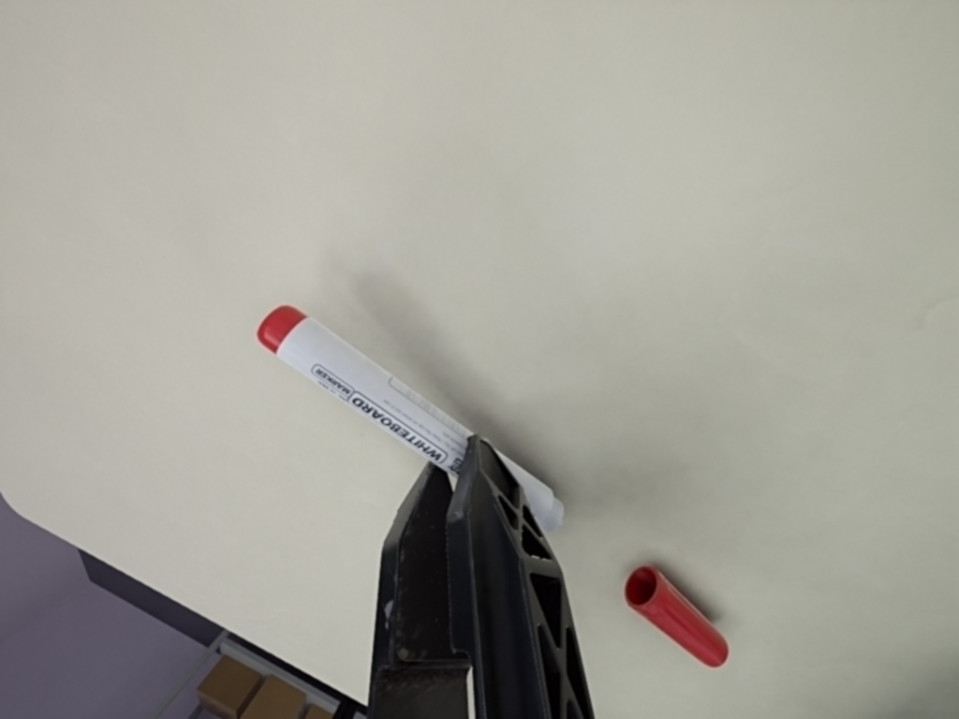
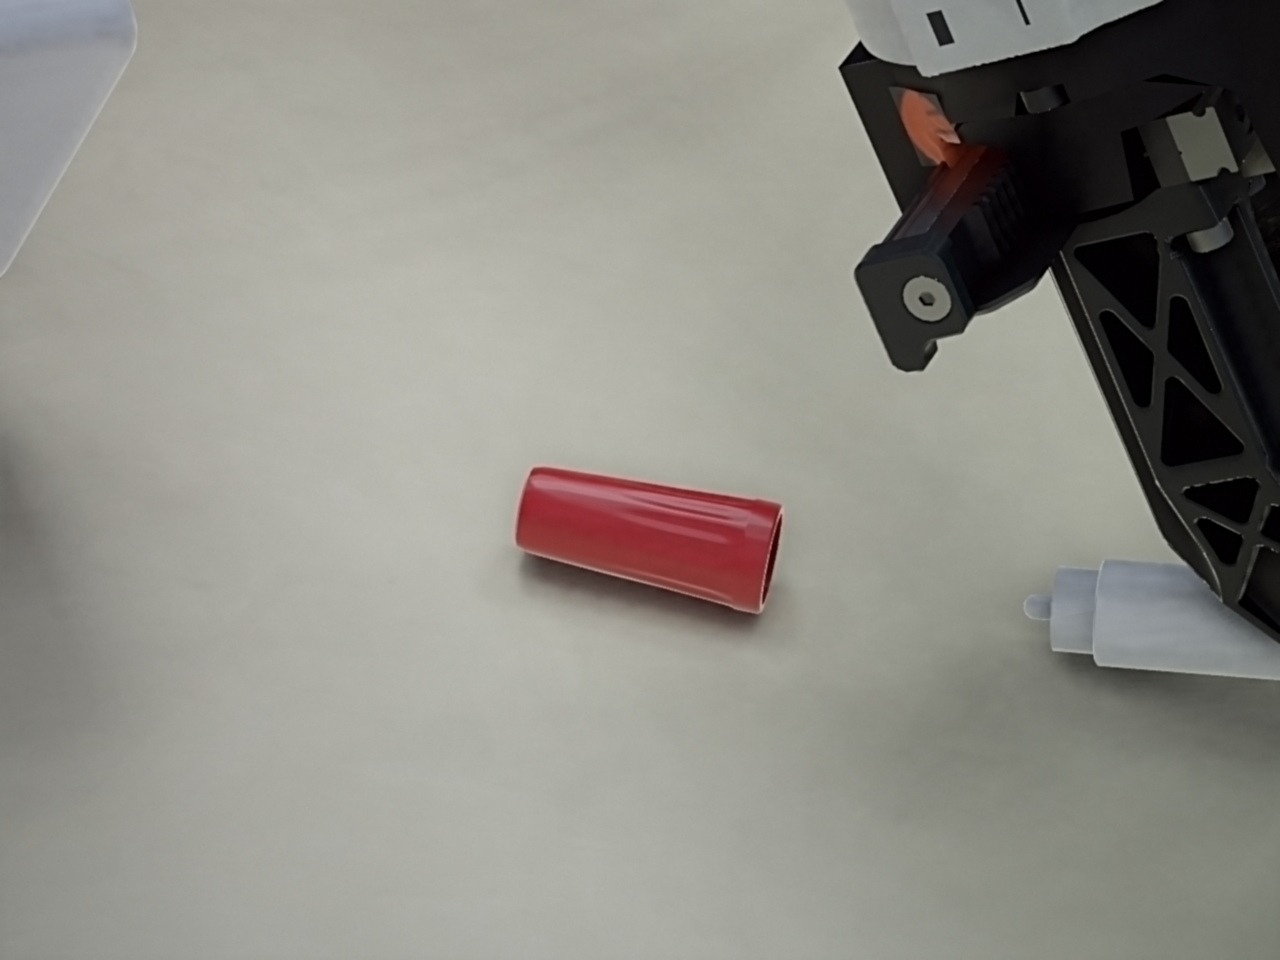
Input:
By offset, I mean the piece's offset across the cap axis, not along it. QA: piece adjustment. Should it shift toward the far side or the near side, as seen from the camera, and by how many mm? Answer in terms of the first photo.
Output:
Near side, 2.9 mm

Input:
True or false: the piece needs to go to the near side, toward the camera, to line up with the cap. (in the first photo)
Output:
True

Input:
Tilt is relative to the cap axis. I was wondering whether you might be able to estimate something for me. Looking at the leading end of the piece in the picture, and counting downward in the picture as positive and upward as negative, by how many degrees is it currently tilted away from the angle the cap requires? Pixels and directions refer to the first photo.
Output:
-5.4°

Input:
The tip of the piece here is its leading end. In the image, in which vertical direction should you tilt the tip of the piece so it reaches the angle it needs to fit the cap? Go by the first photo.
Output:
Down

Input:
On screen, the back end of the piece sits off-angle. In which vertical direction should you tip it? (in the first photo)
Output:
Up

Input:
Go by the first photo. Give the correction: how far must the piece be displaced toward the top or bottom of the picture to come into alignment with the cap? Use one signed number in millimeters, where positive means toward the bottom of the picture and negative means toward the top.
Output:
-1.7 mm

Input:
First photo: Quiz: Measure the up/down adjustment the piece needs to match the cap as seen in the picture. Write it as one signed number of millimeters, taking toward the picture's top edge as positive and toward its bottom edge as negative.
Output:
+1.7 mm

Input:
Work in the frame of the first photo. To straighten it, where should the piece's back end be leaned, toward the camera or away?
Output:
It should be leaned away from the camera.
